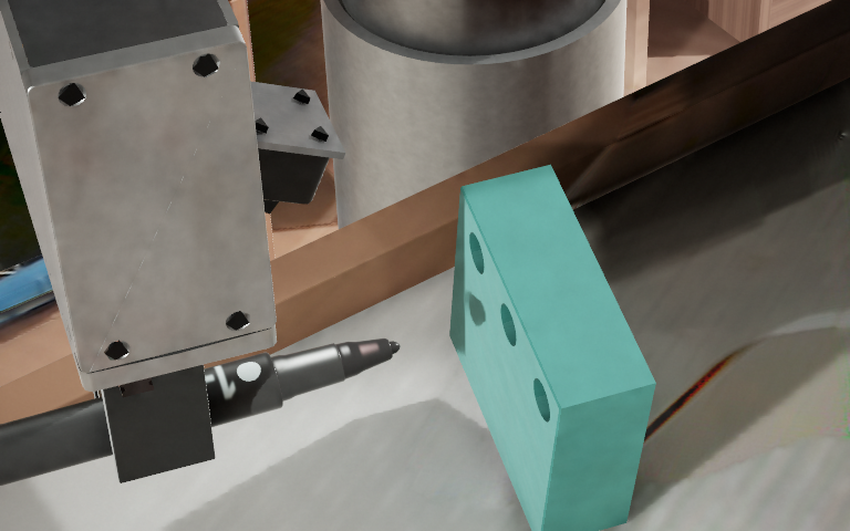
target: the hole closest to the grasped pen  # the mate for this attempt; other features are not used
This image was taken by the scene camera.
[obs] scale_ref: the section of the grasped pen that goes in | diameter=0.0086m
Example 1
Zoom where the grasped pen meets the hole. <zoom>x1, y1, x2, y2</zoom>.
<zoom>290, 200, 550, 460</zoom>
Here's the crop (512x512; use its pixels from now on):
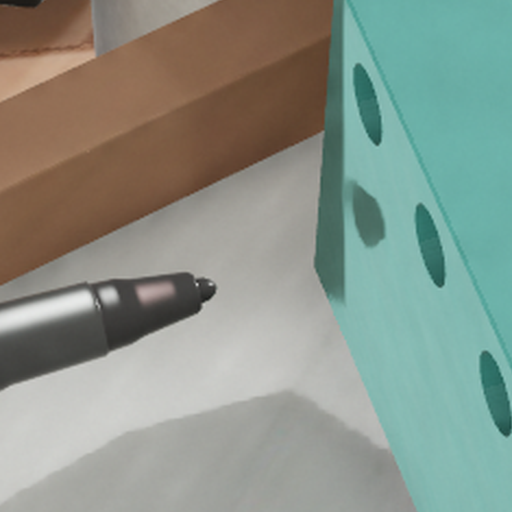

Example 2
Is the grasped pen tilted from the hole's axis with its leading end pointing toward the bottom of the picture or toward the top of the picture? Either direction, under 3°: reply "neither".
neither

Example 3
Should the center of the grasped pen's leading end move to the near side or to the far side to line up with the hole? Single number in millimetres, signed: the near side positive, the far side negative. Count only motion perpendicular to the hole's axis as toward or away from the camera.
2

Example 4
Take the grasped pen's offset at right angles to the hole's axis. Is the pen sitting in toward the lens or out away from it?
out

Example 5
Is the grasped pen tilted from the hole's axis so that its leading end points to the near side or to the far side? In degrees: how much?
2° to the near side

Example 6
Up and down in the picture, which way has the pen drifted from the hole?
Up
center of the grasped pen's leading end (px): (216, 285)
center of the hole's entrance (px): (430, 245)
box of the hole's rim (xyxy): [414, 202, 445, 287]
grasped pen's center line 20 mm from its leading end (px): (79, 323)
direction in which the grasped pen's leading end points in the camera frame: [0.95, -0.25, 0.19]
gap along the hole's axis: 31 mm
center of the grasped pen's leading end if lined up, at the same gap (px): (222, 299)
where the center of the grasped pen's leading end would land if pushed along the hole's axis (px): (423, 232)
